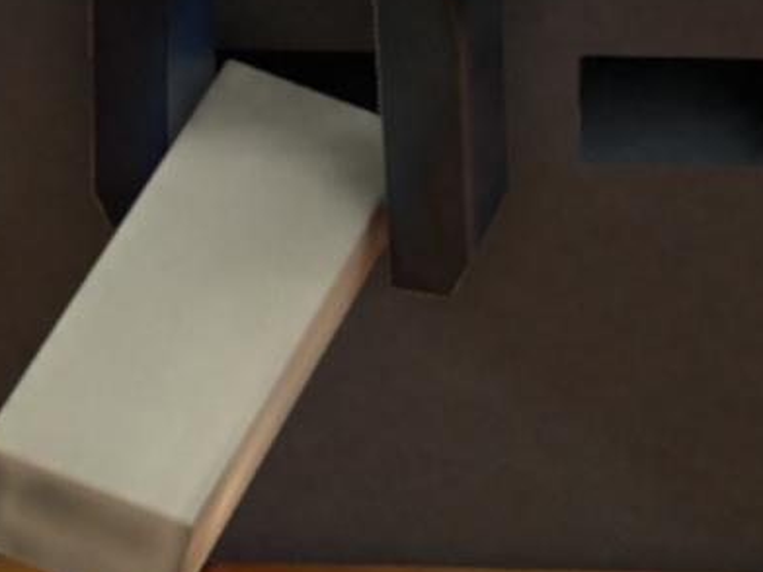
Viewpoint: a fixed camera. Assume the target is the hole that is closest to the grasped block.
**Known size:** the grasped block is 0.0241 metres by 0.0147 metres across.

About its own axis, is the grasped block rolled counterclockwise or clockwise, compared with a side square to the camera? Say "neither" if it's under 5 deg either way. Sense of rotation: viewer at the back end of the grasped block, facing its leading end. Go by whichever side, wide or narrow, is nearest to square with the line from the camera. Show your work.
Across its leading end, its midline runs from (217, 104) to (409, 178)
Square to the camera, that would run from (224, 87) to (401, 195)
So it's rolled about 13° counterclockwise
Final answer: counterclockwise
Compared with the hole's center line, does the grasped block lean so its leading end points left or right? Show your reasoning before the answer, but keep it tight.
Leading end at (313, 141)
50 mm back along its center line: (160, 393)
If it were straight, that would be at (282, 414)
The difference has a component of 123.9 px left
At about 9.27 px/mm, that's 123.9 / 9.27 = 13.4 mm
Its back end leans asin(13.4 / 50) = 16° that way, so its leading end points right
Final answer: right
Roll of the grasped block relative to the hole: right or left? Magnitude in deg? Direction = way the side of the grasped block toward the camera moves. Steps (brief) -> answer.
Across its leading end, its midline runs from (217, 104) to (409, 178)
Matched to the hole, that would run from (215, 123) to (411, 159)
So it's rolled about 13° right
Final answer: right, 13 deg
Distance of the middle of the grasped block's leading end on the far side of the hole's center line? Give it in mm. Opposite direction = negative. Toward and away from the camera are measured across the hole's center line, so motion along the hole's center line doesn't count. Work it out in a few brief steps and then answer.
Leading end at (313, 141), hole at (286, 104)
Gap along the axis ≈ 8.5 mm
Pushed straight in, it lands at (317, 98)
Its miss has a component of 8.9 px towards the camera
Scale that way ≈ 6.92 px/mm
Offset = 8.9 / 6.92 = 1.3 mm
Final answer: -1.3
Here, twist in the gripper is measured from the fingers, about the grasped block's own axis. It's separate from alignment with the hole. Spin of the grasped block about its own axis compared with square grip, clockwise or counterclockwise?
clockwise
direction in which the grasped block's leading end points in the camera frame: [0.34, -0.53, 0.78]
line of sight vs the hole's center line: 36 deg
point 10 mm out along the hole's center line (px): (280, 154)
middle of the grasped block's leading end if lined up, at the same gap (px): (281, 146)
